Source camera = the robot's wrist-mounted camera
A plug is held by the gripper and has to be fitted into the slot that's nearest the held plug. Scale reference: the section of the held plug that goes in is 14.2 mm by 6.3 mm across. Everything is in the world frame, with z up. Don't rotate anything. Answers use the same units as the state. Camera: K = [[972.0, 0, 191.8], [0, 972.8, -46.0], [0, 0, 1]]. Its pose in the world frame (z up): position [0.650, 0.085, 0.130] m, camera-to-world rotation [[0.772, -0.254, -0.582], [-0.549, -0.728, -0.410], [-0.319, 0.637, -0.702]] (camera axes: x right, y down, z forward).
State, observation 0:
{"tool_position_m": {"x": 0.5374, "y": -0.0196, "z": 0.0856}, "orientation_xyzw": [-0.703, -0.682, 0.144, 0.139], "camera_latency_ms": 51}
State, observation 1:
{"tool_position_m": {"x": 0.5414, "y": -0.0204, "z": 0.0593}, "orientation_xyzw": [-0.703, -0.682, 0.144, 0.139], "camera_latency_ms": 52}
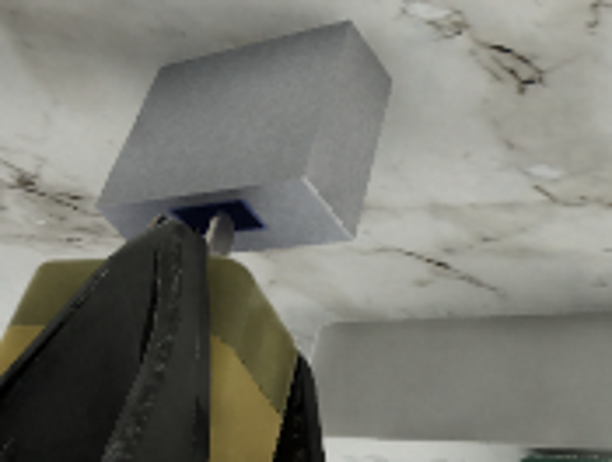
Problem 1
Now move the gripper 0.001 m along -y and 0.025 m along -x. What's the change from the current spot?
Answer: {"x": -0.0250, "y": -0.0010, "z": 0.0000}
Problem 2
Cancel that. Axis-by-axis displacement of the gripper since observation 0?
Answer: {"x": 0.0040, "y": -0.0008, "z": -0.0263}
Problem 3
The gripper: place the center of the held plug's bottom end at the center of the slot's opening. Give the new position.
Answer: {"x": 0.5440, "y": -0.0227, "z": 0.0577}
